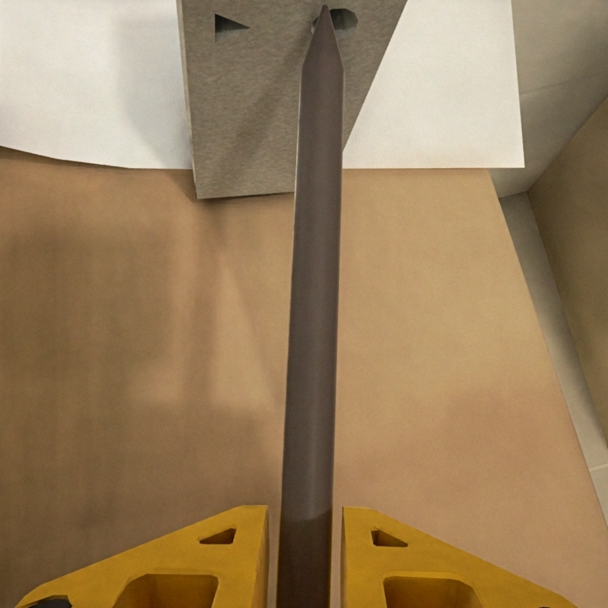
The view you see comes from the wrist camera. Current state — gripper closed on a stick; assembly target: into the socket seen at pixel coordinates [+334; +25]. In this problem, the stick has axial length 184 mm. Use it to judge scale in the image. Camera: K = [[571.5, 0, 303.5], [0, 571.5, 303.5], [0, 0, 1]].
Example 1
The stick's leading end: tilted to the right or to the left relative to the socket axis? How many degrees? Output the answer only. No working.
right, 11 deg
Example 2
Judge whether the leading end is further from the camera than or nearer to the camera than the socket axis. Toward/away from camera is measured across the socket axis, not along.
nearer
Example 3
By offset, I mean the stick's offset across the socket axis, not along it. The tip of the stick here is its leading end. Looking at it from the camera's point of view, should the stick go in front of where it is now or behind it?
behind
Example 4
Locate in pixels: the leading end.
[325, 5]
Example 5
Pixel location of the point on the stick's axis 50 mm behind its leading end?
[315, 252]
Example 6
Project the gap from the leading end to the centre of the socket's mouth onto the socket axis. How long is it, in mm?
1.6 mm
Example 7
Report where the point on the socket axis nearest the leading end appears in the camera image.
[335, 32]
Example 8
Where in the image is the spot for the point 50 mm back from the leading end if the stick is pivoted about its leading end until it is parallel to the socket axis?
[370, 249]
